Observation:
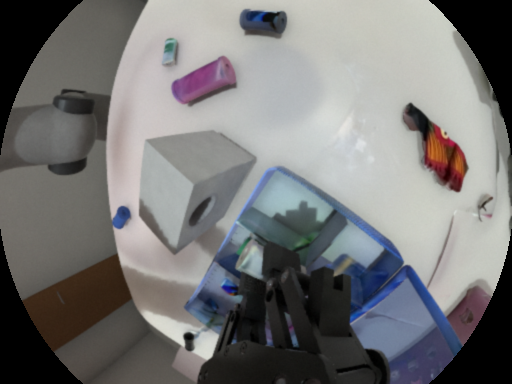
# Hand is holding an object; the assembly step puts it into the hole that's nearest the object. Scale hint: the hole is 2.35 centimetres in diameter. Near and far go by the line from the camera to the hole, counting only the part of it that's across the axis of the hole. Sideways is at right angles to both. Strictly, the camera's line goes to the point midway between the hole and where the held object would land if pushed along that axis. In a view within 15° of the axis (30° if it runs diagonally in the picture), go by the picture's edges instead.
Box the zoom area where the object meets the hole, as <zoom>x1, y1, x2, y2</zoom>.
<zoom>170, 150, 310, 290</zoom>
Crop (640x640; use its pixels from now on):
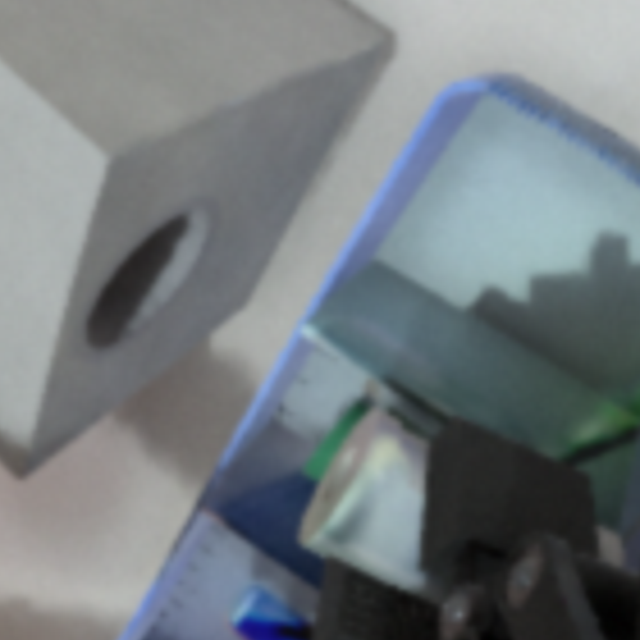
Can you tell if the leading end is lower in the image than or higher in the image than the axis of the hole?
Lower
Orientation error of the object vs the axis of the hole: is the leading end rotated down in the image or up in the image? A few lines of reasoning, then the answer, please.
Leading end at (338, 475)
10 mm back along its center line: (409, 513)
If it were straight, that would be at (404, 526)
The difference has a component of 13.5 px up in the image
At about 8.23 px/mm, that's 13.5 / 8.23 = 1.6 mm
Its tail end leans asin(1.6 / 10) = 9° that way, so its leading end points down in the image
Answer: Down
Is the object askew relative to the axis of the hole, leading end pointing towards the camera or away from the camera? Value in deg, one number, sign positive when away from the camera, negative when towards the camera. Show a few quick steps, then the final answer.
If it were straight, the object would be seen about 90° from end-on
It's seen about 100° from end-on
Its tail end leans 100 - 90 = 10° away from the camera, so its leading end points towards the camera
Answer: -10
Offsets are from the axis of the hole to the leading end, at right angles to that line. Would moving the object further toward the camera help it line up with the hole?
No
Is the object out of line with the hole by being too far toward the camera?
Yes
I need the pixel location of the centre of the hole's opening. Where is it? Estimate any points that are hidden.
(148, 281)
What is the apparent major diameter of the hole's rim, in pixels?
177 px
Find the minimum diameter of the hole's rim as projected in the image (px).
58 px
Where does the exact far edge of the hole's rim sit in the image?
(167, 300)
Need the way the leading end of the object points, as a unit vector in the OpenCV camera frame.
[-0.85, -0.52, -0.06]
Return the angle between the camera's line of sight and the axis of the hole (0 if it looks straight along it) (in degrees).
71°
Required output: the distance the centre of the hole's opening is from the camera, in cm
11.0 cm
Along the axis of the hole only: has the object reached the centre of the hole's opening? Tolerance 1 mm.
No
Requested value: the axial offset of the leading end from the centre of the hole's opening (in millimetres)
35.2 mm
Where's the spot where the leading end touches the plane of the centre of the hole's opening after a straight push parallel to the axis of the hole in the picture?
(122, 292)
